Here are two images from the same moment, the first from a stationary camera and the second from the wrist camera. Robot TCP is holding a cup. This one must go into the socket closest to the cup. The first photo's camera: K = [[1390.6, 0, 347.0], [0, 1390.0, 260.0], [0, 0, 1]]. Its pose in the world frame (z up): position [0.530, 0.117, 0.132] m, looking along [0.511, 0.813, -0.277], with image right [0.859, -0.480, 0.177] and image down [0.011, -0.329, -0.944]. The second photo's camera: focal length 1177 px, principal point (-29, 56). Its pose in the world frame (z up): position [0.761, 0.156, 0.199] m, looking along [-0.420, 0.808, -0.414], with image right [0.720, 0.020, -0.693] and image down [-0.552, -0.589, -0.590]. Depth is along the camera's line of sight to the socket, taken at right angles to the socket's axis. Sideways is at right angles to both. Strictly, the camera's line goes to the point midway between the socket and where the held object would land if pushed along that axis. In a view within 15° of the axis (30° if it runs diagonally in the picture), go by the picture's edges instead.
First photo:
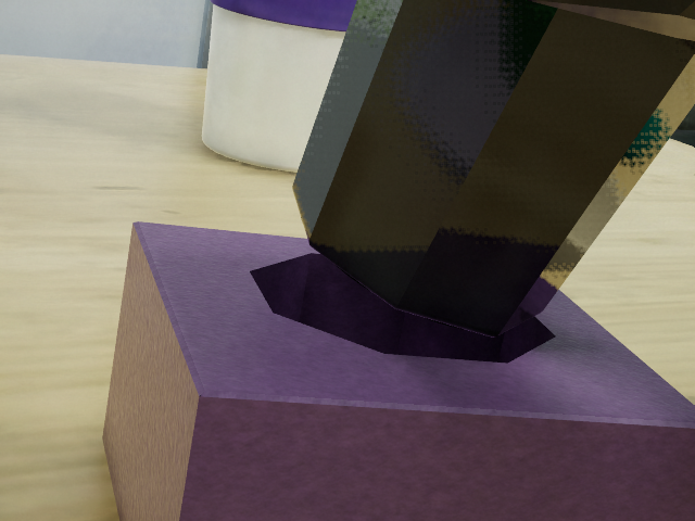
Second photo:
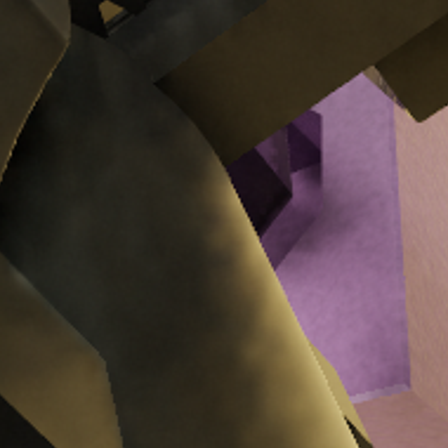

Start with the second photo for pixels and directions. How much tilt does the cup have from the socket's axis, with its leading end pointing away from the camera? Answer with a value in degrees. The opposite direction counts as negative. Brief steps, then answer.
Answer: Leading end at (170, 180)
10 mm back along its center line: (146, 159)
If it were straight, that would be at (138, 152)
The difference has a component of 8.8 px toward the camera
At about 2.92 px/mm, that's 8.8 / 2.92 = 3.0 mm
Its back end leans asin(3.0 / 10) = 17° that way, so its leading end points away from the camera
=> 17
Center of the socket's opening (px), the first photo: (401, 303)
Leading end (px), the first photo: (414, 255)
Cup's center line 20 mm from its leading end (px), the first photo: (460, 168)
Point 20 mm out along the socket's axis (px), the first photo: (421, 205)
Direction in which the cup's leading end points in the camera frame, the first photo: [-0.41, 0.81, 0.41]
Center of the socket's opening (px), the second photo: (199, 208)
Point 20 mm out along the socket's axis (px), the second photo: (136, 152)
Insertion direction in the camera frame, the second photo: [0.69, 0.59, 0.41]
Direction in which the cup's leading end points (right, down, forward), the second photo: [0.57, 0.48, 0.67]
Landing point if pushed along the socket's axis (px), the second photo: (201, 207)
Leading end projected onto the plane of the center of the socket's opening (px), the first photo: (404, 303)
